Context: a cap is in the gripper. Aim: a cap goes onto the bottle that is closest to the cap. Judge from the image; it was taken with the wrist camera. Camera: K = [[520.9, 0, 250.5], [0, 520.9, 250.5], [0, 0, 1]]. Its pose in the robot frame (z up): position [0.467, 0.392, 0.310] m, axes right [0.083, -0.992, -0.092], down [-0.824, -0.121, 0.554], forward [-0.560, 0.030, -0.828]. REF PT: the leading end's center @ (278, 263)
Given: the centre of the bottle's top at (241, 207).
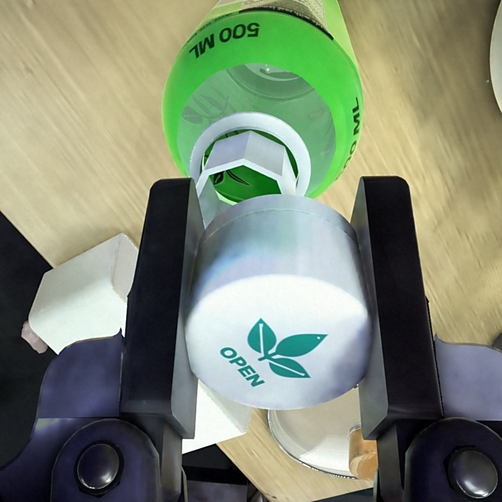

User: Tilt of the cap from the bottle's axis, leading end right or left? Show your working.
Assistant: Leading end at (278, 263)
20 mm back along its center line: (279, 349)
If it were straight, that would be at (272, 341)
The difference has a component of 8.8 px right
At about 6.77 px/mm, that's 8.8 / 6.77 = 1.3 mm
Its tail end leans asin(1.3 / 20) = 4° that way, so its leading end points left
Answer: Left
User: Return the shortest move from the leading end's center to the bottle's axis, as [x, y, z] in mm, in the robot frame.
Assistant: [-6.1, 9.4, 0.0]
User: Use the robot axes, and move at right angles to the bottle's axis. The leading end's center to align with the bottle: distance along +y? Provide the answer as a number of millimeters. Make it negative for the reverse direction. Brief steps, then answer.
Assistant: Move right ≈ -9.1 mm, along [-0.04, -1.00, 0.00]
Move to the far side ≈ 6.5 mm, along [-1.00, 0.04, 0.00]
y: -9.1 × -1.0 + 6.5 × 0.04 = 9.4 mm
Answer: 9.4
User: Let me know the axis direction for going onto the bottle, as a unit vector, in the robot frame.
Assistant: [0.00, 0.00, -1.00]
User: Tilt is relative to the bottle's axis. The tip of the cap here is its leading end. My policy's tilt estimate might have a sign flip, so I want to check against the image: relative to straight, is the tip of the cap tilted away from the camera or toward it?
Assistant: The tip is tilted toward the camera.
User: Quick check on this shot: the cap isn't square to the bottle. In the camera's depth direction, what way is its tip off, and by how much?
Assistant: Toward the camera, 4°
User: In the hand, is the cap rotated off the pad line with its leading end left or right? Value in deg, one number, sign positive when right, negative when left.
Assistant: 0
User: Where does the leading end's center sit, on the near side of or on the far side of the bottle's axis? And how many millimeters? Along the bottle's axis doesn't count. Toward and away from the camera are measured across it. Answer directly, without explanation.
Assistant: Near side, 6.5 mm
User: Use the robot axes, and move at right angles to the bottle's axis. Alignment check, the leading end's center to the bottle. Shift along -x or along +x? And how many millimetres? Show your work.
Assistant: Move right ≈ -9.1 mm, along [-0.04, -1.00, 0.00]
Move to the far side ≈ 6.5 mm, along [-1.00, 0.04, 0.00]
x: -9.1 × -0.04 + 6.5 × -1.0 = -6.1 mm
Answer: -x, 6.1 mm
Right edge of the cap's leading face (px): (360, 272)
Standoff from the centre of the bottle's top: 29.5 mm
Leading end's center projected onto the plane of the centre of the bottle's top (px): (284, 188)
